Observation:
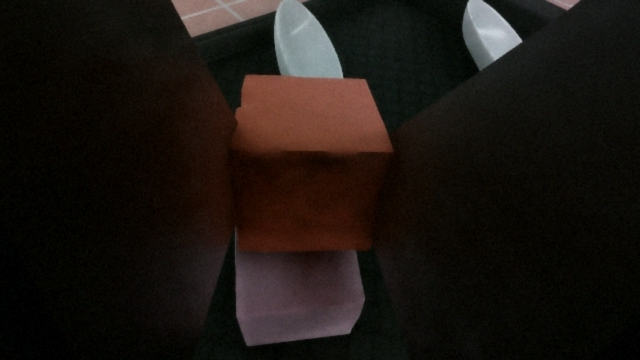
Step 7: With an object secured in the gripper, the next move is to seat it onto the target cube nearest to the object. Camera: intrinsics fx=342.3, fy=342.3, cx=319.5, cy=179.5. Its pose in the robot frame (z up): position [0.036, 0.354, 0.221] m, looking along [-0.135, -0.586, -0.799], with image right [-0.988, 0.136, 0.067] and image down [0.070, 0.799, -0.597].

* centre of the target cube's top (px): (295, 249)
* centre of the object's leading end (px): (303, 202)
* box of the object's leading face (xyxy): [238, 164, 371, 253]
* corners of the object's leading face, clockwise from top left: (251, 164), (351, 166), (371, 251), (238, 253)
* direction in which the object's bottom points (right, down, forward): [-0.07, 0.77, 0.63]
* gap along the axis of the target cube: 5.0 mm
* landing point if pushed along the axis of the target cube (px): (303, 211)
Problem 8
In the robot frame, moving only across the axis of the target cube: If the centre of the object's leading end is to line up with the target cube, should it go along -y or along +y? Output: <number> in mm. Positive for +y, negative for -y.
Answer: 12.2
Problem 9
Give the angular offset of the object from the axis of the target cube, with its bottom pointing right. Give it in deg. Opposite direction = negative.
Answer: 0
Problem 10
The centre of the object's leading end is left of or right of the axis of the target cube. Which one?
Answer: right
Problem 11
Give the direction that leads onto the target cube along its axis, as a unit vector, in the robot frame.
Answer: [0.00, 0.00, -1.00]
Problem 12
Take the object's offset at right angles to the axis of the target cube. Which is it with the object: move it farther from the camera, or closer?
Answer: Move it closer to the camera, 12.6 mm.
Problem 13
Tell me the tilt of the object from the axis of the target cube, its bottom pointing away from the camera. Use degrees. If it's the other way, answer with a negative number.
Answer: -14
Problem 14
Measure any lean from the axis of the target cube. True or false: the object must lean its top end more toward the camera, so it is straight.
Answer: True
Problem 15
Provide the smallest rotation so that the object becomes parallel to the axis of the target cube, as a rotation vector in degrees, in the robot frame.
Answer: [-14, 2, 0]
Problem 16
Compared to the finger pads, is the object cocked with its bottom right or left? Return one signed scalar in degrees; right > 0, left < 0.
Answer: 3
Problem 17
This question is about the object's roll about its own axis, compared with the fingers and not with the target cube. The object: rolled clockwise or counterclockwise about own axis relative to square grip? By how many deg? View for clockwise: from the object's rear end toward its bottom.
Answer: counterclockwise, 2 degrees
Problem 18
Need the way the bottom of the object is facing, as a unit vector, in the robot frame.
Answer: [0.04, 0.23, -0.97]
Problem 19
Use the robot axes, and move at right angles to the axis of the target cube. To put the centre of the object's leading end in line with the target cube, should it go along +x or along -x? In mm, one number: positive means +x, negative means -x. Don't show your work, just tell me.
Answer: 3.5
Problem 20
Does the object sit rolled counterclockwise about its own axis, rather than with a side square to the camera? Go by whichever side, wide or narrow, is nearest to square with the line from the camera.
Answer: yes
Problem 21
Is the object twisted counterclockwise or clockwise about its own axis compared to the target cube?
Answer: clockwise
